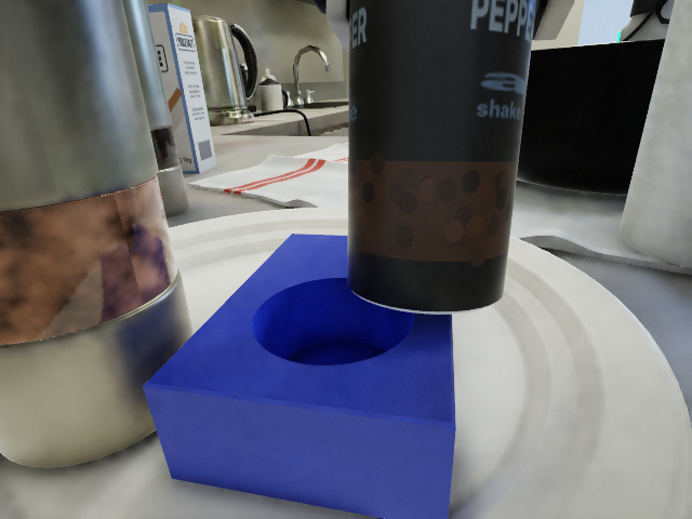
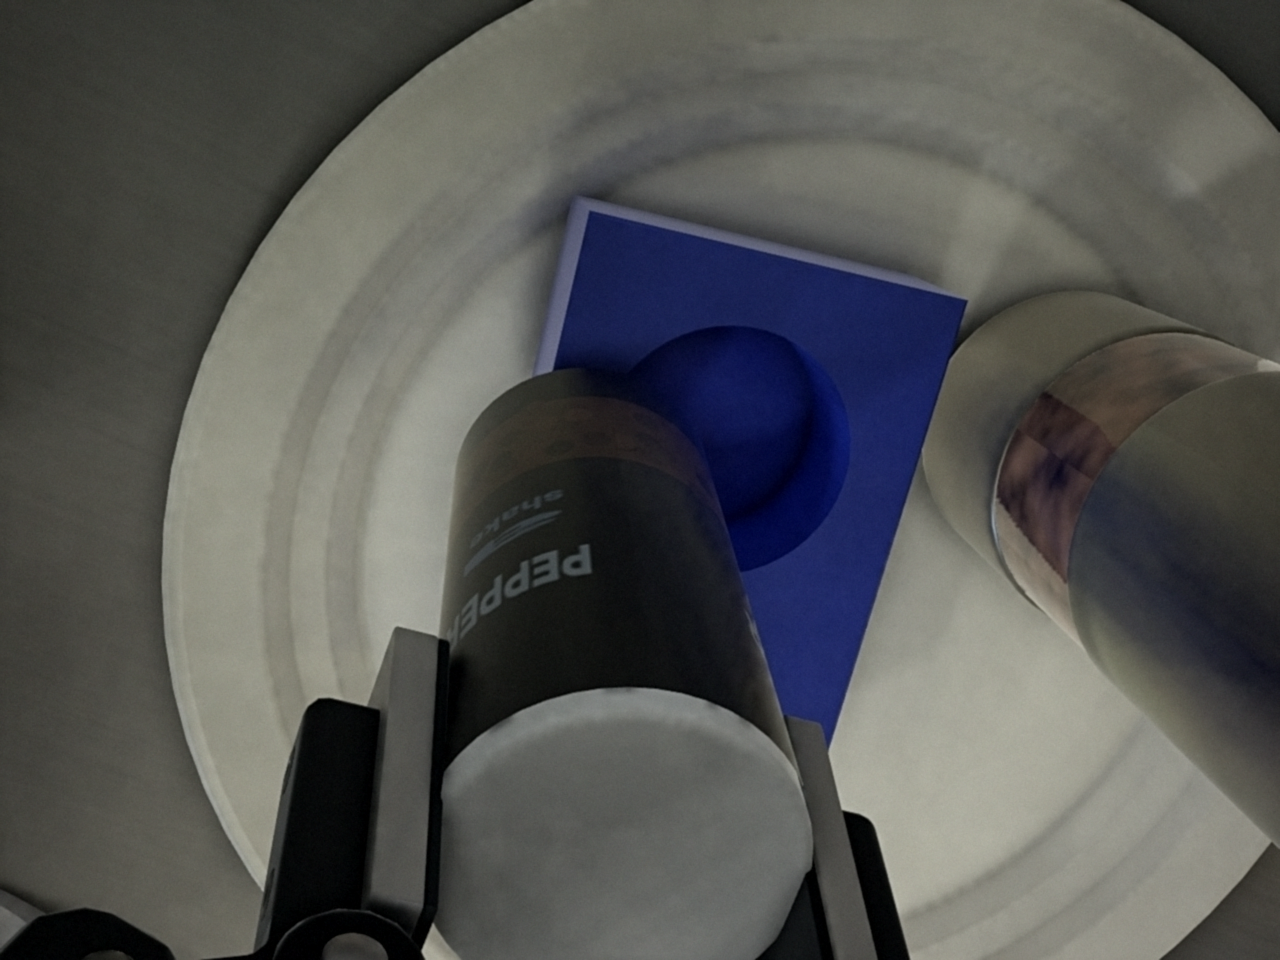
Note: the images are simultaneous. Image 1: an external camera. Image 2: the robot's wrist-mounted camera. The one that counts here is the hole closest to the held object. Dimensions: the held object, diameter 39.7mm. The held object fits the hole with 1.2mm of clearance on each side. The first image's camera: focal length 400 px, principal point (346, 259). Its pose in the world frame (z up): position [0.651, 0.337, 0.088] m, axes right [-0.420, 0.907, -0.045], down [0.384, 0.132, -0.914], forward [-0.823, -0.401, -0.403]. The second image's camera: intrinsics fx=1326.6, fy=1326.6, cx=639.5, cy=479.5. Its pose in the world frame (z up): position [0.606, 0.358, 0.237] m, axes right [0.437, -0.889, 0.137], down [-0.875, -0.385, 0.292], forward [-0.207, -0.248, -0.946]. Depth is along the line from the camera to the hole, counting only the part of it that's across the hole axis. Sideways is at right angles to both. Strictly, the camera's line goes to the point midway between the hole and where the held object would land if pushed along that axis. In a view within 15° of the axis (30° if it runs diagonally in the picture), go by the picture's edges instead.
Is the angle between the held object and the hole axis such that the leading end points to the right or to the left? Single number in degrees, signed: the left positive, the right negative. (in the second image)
-7
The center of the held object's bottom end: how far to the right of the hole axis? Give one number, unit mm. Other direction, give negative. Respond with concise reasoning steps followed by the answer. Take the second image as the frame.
Leading end at (581, 483), hole at (724, 453)
Gap along the axis ≈ 5.4 mm
Pushed straight in, it lands at (578, 473)
Its miss has a component of 139.0 px to the left
Scale that way ≈ 6.17 px/mm
Offset = 139.0 / 6.17 = 22.5 mm
Answer: -22.5
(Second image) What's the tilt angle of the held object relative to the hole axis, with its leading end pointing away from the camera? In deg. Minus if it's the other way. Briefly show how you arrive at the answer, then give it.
Leading end at (581, 483)
50 mm back along its center line: (598, 662)
If it were straight, that would be at (621, 604)
The difference has a component of 43.0 px further from the camera
At about 7.48 px/mm, that's 43.0 / 7.48 = 5.7 mm
Its rear end leans asin(5.7 / 50) = 7° that way, so its leading end points nearer to the camera
Answer: -7
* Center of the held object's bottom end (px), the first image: (422, 286)
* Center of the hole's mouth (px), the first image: (333, 313)
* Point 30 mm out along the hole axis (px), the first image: (325, 203)
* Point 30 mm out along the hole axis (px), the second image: (766, 511)
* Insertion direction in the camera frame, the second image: [-0.14, -0.29, 0.95]
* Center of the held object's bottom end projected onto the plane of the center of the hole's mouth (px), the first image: (422, 304)
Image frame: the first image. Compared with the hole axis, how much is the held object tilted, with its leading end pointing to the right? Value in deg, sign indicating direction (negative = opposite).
-2
